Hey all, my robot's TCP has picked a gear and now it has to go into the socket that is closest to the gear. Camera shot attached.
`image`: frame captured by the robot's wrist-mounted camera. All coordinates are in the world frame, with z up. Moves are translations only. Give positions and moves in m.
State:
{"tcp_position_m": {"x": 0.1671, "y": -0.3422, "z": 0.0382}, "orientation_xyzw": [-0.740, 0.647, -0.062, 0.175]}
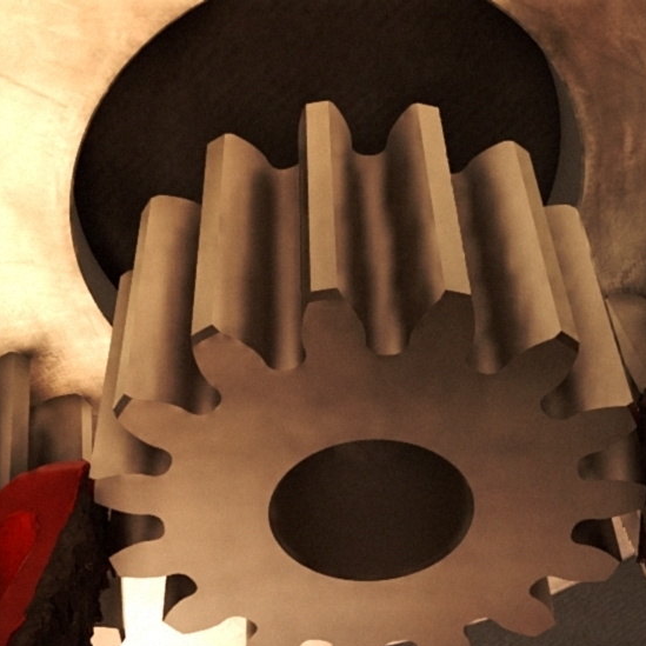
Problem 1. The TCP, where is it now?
{"x": 0.1671, "y": -0.3422, "z": 0.0382}
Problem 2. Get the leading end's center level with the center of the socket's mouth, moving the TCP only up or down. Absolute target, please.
{"x": 0.1671, "y": -0.3422, "z": 0.0235}
